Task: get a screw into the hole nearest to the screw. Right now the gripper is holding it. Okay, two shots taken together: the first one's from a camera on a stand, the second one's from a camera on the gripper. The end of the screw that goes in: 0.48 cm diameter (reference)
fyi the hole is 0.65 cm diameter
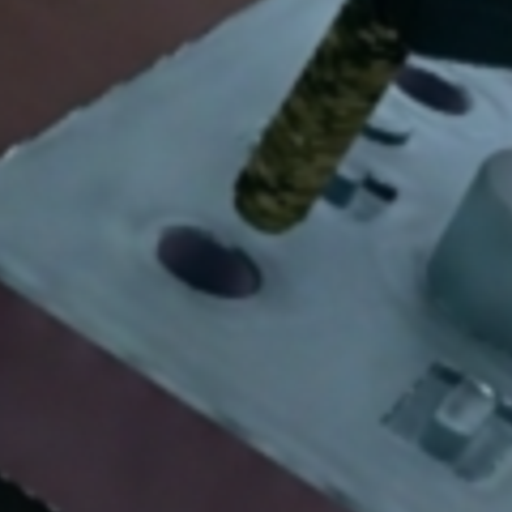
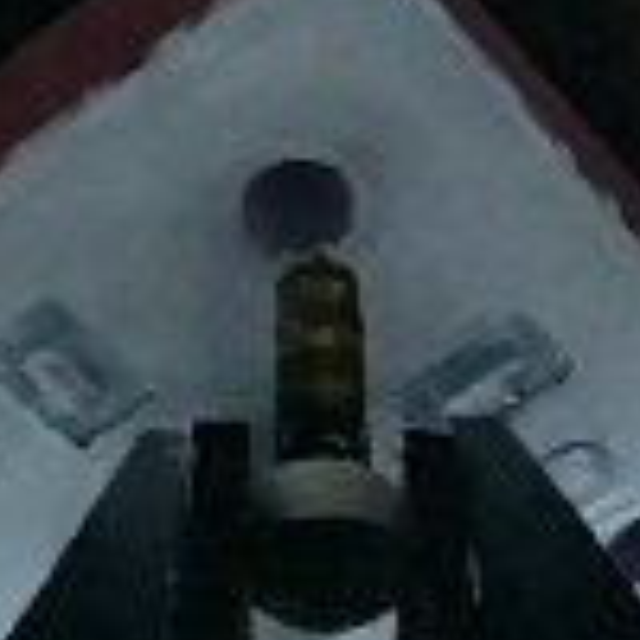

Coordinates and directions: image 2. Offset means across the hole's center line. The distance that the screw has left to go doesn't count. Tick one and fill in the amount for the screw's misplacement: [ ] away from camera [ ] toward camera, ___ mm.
Away from camera, 2.8 mm
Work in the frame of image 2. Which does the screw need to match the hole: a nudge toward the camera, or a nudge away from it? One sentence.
It needs a nudge toward the camera.
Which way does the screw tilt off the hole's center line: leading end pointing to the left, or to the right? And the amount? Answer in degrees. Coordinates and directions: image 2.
Right, 6°
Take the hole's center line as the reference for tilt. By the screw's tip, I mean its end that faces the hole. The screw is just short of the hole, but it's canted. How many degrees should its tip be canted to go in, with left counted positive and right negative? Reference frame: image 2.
+6°
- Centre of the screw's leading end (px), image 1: [259, 215]
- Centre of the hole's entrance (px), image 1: [207, 261]
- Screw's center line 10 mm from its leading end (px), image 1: [336, 92]
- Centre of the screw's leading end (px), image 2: [316, 277]
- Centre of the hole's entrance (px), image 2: [296, 209]
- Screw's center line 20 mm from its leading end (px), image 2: [323, 513]
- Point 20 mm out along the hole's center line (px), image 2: [344, 426]
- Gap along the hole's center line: 3.3 mm
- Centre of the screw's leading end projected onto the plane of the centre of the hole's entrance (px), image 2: [309, 245]
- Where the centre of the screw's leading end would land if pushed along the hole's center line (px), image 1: [238, 257]
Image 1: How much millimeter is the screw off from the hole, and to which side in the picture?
1.6 mm to the right
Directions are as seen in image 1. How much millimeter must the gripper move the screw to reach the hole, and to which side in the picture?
1.6 mm to the left
